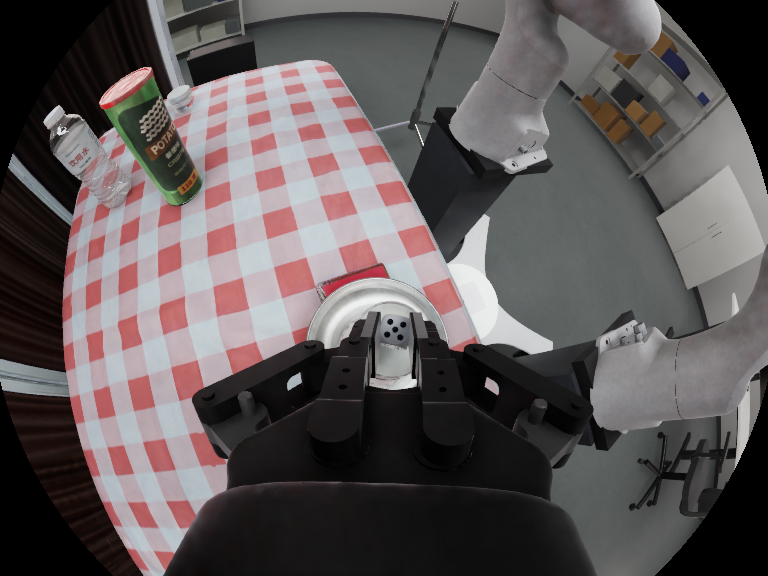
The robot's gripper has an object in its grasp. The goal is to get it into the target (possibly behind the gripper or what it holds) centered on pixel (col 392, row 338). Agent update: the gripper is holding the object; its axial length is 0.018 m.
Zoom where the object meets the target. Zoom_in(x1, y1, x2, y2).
zoom_in(320, 270, 450, 400)
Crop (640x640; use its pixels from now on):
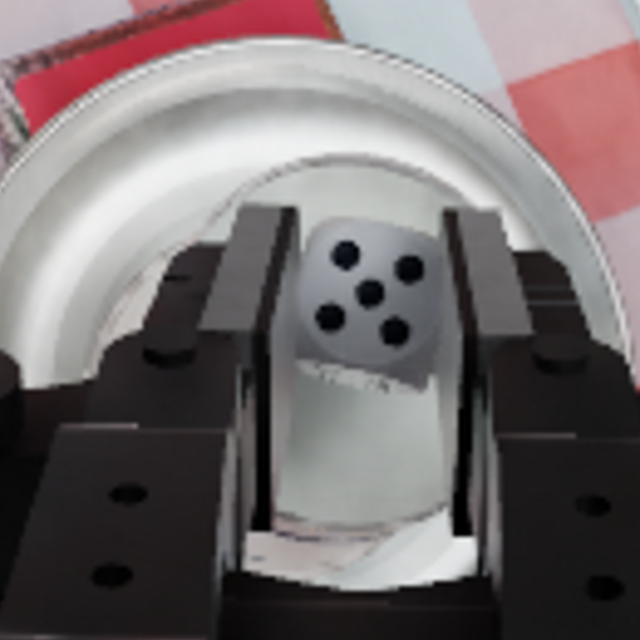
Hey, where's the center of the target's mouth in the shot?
(355, 338)
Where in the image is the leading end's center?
(371, 320)
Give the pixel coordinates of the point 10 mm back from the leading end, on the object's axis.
(370, 305)
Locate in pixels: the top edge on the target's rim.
(354, 159)
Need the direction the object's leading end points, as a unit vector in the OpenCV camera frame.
[0.04, 0.34, 0.94]
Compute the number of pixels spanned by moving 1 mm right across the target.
7.3
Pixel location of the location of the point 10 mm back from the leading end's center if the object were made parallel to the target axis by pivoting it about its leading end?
(388, 307)
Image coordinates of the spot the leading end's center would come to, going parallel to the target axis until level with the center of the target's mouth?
(350, 335)
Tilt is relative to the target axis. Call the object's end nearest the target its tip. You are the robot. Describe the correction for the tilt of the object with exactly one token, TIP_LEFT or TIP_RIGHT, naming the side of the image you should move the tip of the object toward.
TIP_LEFT
